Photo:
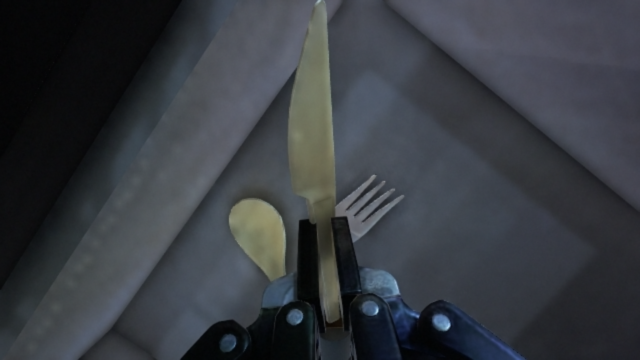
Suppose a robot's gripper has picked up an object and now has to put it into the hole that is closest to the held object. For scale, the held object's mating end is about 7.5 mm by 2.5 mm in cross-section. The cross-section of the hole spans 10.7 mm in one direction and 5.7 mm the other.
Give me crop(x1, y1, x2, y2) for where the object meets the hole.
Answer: crop(290, 260, 390, 360)
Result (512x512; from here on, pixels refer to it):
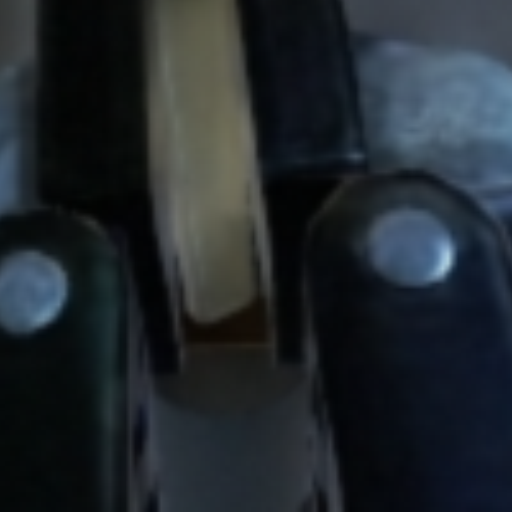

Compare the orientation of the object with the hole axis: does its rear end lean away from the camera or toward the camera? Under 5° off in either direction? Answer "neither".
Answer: neither

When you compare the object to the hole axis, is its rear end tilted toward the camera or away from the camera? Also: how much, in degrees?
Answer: 1° toward

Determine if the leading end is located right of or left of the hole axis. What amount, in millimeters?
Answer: 0.1 mm right

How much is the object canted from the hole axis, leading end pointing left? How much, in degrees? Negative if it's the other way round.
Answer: -1

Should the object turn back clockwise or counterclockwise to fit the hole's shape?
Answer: clockwise

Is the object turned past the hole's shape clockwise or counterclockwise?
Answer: counterclockwise
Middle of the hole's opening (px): x=220, y=319
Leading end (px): x=221, y=307
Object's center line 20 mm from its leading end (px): x=211, y=196
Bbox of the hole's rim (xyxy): [170, 292, 272, 346]
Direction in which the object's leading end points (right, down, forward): [0.07, 0.81, 0.59]
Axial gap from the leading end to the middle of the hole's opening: 2.1 mm
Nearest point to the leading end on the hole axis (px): x=220, y=308
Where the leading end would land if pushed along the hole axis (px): x=221, y=318
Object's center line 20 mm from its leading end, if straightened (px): x=215, y=193
